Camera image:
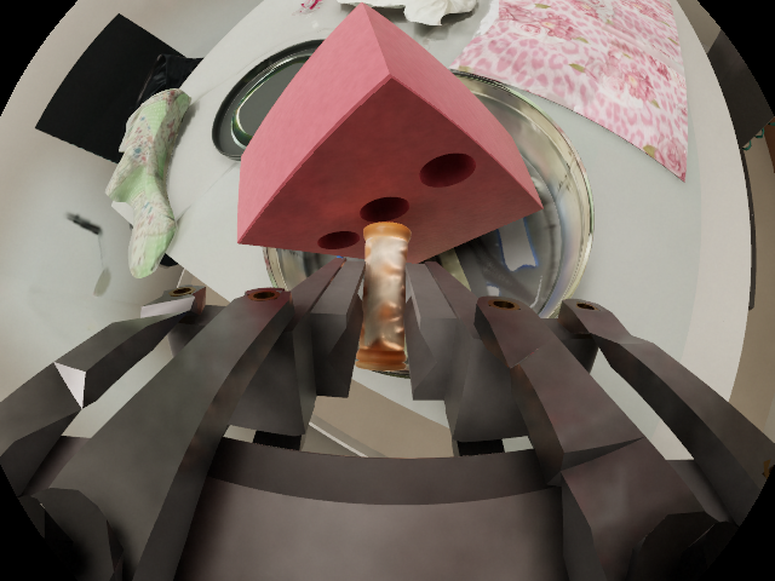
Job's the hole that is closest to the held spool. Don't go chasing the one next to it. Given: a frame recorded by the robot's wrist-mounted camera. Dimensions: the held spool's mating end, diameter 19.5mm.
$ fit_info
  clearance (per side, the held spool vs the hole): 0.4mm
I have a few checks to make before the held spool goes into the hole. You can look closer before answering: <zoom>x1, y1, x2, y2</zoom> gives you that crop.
<zoom>290, 140, 600, 450</zoom>
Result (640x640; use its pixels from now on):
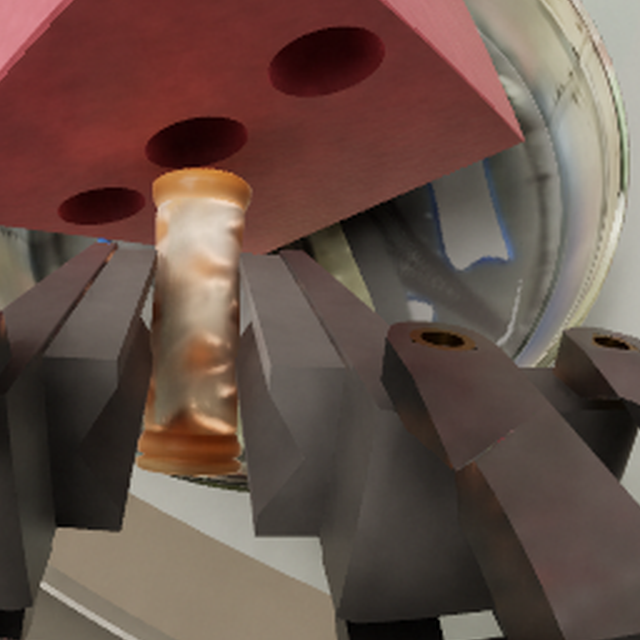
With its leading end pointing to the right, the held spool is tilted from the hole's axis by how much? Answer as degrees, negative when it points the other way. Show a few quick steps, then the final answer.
Leading end at (202, 185)
50 mm back along its center line: (190, 442)
If it were straight, that would be at (251, 438)
The difference has a component of 61.7 px to the left
At about 5.43 px/mm, that's 61.7 / 5.43 = 11.4 mm
Its tail end leans asin(11.4 / 50) = 13° that way, so its leading end points to the right
So: 13
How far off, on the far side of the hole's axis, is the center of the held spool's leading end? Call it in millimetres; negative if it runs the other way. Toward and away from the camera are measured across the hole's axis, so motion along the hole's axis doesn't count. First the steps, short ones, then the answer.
Leading end at (202, 185), hole at (196, 144)
Gap along the axis ≈ 6.0 mm
Pushed straight in, it lands at (196, 159)
Its miss has a component of 14.8 px further from the camera
Scale that way ≈ 2.29 px/mm
Offset = 14.8 / 2.29 = 6.5 mm
So: 6.5
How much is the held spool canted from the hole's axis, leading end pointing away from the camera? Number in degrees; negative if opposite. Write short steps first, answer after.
If it were straight, the held spool would be seen about 66° from end-on
It's seen about 69° from end-on
Its tail end leans 69 - 66 = 3° further from the camera, so its leading end points nearer to the camera
So: -3
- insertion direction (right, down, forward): [-0.18, -0.96, 0.21]
